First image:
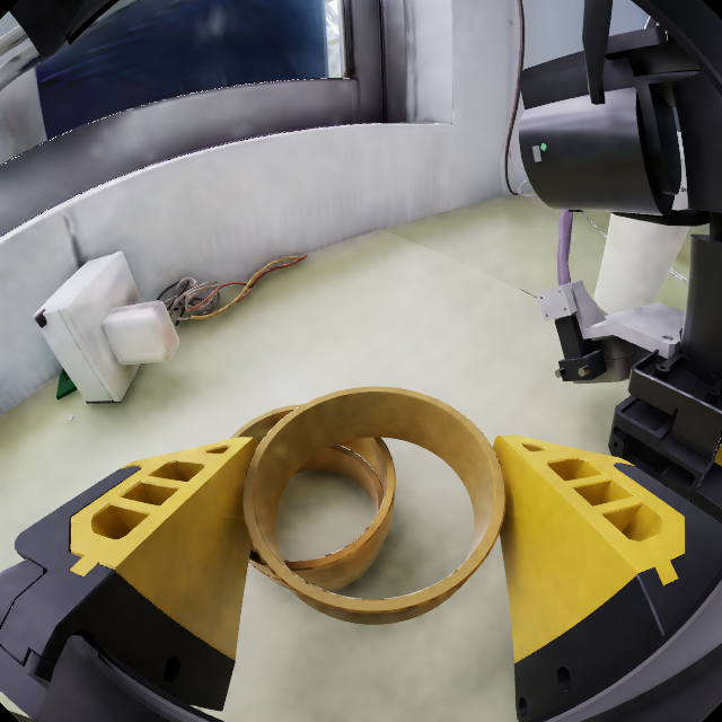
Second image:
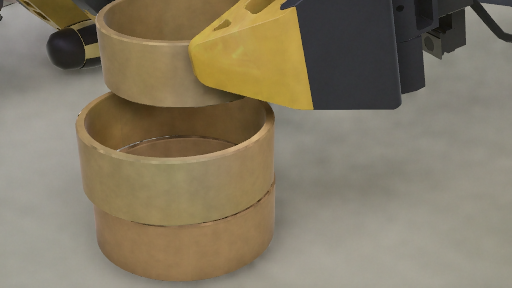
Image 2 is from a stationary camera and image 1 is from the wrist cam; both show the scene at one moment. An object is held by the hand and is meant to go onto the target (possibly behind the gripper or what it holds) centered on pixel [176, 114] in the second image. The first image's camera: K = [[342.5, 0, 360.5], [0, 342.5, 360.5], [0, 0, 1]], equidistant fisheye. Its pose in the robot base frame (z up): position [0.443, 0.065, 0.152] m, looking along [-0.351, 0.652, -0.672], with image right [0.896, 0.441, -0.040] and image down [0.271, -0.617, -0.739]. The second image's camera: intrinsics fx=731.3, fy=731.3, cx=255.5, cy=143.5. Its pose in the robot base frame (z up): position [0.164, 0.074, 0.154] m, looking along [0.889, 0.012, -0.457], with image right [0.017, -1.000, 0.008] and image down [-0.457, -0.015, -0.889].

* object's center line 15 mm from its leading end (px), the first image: (374, 493)
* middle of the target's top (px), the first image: (297, 475)
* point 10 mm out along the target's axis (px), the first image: (291, 461)
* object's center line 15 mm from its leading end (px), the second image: (191, 32)
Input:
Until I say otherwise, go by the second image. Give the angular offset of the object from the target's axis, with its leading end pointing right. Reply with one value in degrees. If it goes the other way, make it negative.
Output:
3
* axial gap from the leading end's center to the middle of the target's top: 5 mm
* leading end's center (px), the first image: (374, 516)
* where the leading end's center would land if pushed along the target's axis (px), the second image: (194, 80)
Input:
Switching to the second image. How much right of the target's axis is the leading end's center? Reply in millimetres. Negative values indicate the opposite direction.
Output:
7
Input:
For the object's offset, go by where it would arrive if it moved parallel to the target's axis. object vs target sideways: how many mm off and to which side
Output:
7 mm, right
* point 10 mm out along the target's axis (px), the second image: (174, 88)
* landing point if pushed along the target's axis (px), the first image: (374, 521)
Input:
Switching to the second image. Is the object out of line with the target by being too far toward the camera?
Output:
No
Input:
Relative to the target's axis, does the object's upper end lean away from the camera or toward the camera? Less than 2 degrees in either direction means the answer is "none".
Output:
none
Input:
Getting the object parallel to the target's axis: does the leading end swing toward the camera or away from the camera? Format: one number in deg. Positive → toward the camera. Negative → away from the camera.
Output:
1
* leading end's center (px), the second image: (194, 69)
